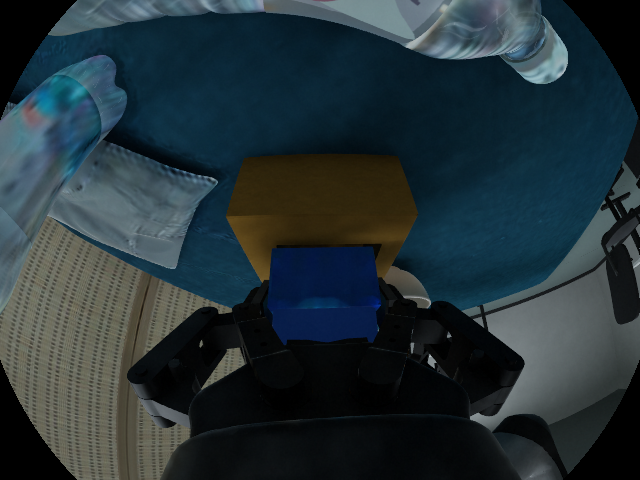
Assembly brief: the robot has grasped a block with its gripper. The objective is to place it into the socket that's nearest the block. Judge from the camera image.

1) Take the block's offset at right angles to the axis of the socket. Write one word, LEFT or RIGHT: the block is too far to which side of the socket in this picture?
LEFT
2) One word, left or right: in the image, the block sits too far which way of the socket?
left
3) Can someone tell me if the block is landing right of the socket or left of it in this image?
It's landing left of it.
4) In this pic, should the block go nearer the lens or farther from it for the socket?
Farther
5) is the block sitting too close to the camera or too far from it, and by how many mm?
too close to the camera, 3.5 mm
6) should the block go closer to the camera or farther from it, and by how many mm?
farther from the camera, 3.5 mm
